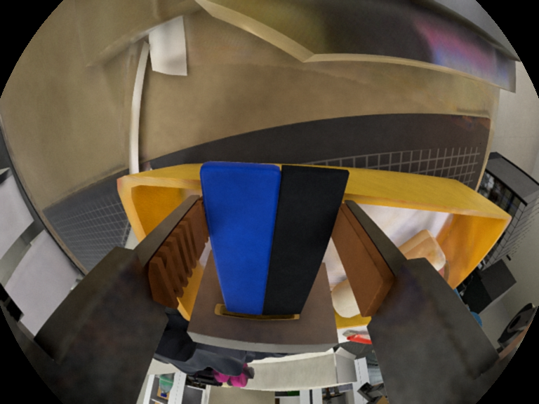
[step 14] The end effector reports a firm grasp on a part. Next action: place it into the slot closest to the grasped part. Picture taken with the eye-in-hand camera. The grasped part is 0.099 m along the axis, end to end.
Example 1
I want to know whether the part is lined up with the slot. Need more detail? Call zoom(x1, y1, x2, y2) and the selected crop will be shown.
zoom(150, 110, 380, 340)
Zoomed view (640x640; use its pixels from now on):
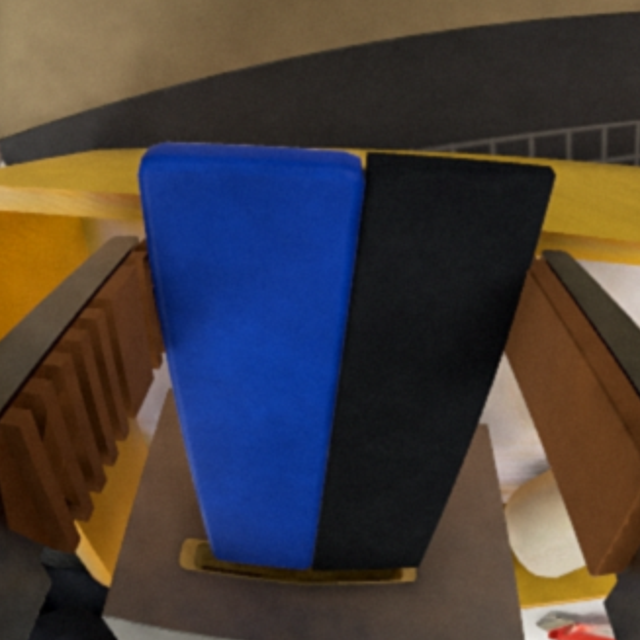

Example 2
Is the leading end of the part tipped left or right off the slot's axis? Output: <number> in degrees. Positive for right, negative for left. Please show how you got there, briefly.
Leading end at (318, 561)
50 mm back along its center line: (334, 438)
If it were straight, that would be at (356, 440)
The difference has a component of 21.6 px left
At about 6.22 px/mm, that's 21.6 / 6.22 = 3.5 mm
Its rear end leans asin(3.5 / 50) = 4° that way, so its leading end points right
So: 4

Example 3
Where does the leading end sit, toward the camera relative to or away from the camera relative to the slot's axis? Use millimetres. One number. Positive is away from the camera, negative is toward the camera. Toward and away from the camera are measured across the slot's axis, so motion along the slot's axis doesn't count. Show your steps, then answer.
Leading end at (318, 561), slot at (299, 568)
Gap along the axis ≈ 4.4 mm
Pushed straight in, it lands at (316, 569)
Its miss has a component of 4.2 px away from the camera
Scale that way ≈ 3.69 px/mm
Offset = 4.2 / 3.69 = 1.1 mm
So: 1.1
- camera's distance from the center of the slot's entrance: 13.8 cm
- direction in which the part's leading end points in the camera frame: [-0.07, 0.82, 0.57]
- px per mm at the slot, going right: 4.3
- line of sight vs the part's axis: 24°
